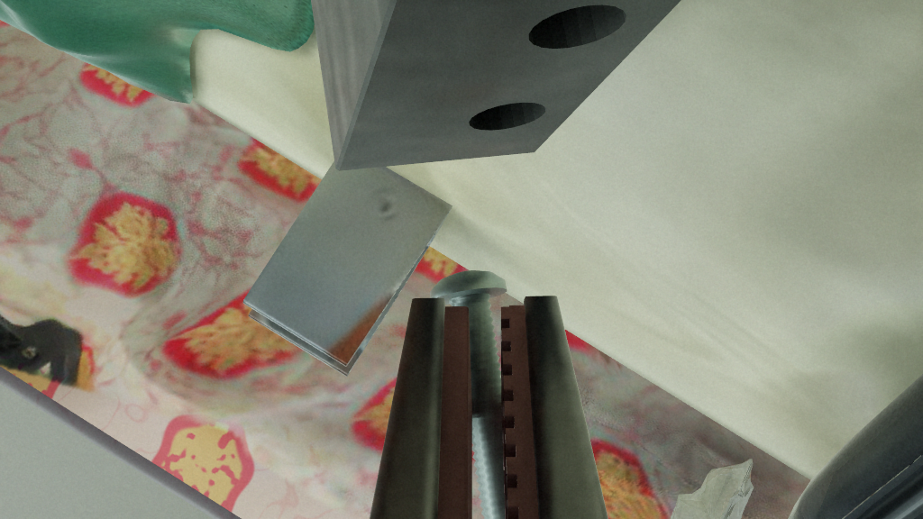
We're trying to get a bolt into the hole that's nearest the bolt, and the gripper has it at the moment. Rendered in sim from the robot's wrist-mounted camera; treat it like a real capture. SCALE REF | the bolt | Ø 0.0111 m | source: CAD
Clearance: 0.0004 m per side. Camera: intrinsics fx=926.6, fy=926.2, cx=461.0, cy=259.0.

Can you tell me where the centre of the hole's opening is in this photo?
[507, 116]
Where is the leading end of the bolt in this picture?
[465, 273]
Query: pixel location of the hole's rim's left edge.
[468, 123]
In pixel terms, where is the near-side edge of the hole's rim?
[506, 104]
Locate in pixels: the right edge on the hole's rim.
[546, 109]
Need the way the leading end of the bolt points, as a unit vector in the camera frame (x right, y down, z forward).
[-0.15, -0.97, 0.20]
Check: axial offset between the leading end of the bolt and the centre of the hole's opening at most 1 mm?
no
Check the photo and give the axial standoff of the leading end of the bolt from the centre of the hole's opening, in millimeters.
23 mm
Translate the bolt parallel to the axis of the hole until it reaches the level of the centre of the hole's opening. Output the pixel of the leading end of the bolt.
[440, 121]
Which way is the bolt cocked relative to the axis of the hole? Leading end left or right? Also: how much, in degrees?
right, 0.6 deg
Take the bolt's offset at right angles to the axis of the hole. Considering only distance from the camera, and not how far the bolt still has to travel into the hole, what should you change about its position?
Move it farther from the camera
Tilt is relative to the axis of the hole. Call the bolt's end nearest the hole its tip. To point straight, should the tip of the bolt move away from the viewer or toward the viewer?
toward
